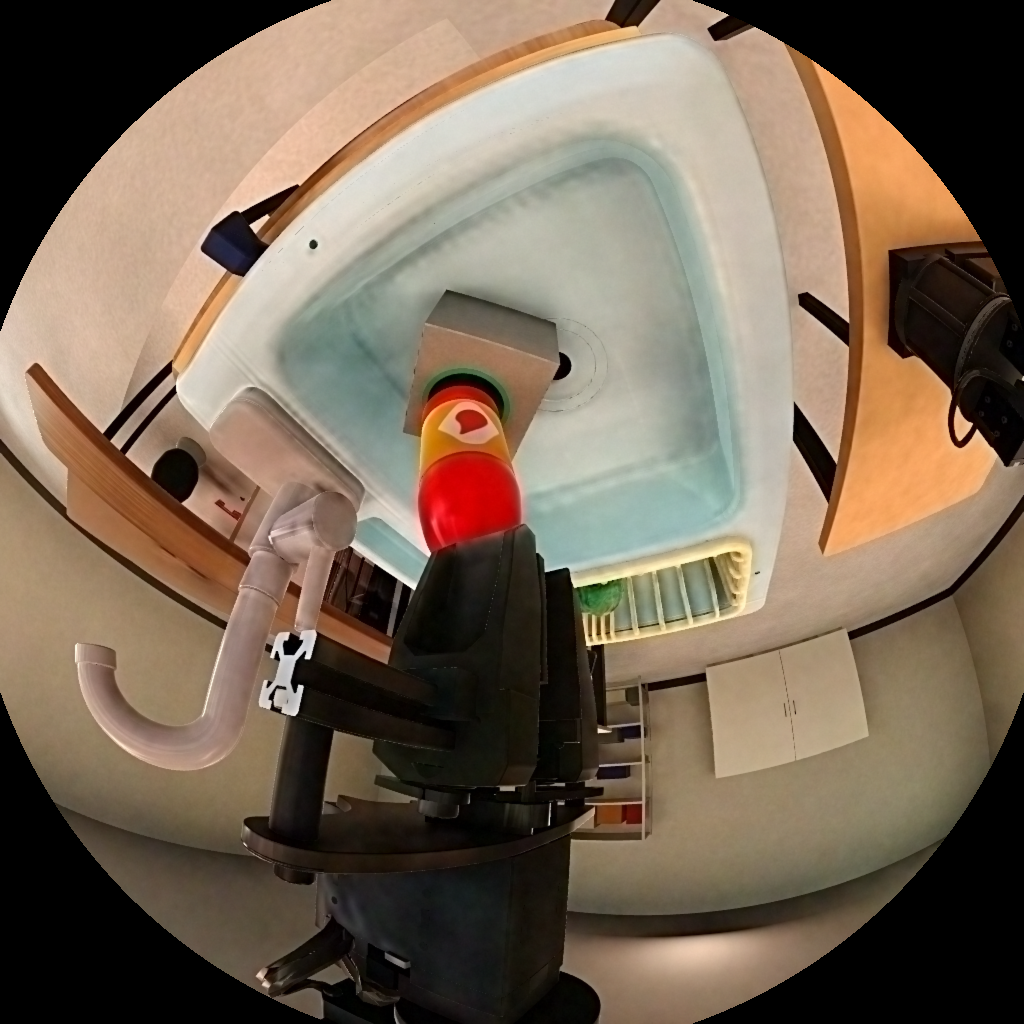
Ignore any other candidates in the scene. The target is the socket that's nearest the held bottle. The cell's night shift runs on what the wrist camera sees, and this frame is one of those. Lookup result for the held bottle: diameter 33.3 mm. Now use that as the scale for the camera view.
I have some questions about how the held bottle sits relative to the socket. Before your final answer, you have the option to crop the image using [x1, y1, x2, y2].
[250, 360, 530, 640]
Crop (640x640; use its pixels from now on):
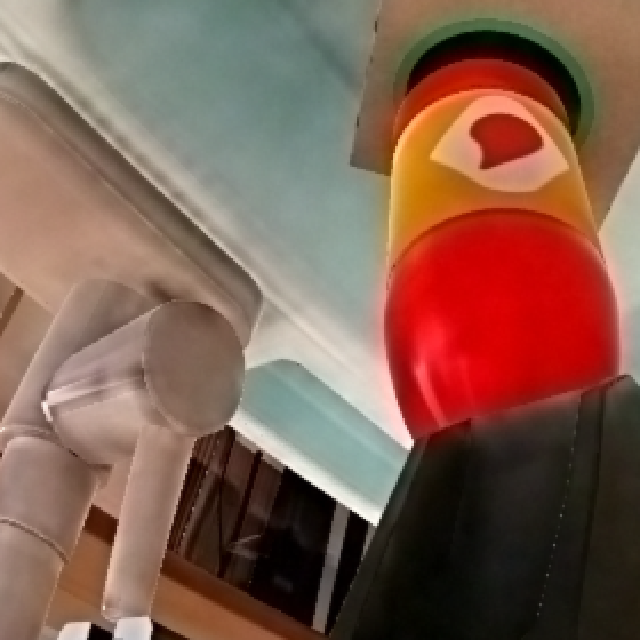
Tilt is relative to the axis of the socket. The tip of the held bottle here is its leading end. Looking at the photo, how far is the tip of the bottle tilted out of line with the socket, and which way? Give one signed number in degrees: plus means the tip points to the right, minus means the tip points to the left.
-10°
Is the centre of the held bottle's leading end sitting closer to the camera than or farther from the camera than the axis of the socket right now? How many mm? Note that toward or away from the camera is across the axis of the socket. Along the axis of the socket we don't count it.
4 mm farther
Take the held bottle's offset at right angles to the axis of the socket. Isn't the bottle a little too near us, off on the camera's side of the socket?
No
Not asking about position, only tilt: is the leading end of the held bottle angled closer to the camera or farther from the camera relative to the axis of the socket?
farther
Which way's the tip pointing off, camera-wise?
Away from the camera.
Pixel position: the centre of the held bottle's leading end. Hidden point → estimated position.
[480, 134]
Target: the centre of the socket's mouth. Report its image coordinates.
[492, 106]
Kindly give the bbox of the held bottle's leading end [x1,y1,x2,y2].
[393, 55, 567, 205]
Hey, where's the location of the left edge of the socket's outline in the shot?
[406, 86]
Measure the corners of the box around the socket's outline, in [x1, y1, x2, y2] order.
[406, 30, 581, 173]
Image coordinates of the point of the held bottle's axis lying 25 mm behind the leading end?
[488, 208]
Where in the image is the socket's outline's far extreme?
[476, 170]
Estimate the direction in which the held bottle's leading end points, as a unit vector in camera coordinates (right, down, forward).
[-0.16, -0.69, 0.70]
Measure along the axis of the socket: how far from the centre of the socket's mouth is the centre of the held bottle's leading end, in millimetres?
5 mm
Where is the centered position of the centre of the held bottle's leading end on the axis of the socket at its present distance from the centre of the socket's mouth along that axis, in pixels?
[488, 121]
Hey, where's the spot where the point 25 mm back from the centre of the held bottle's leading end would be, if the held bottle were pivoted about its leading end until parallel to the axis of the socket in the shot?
[458, 224]
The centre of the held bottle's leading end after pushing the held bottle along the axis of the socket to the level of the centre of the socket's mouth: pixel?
[484, 119]
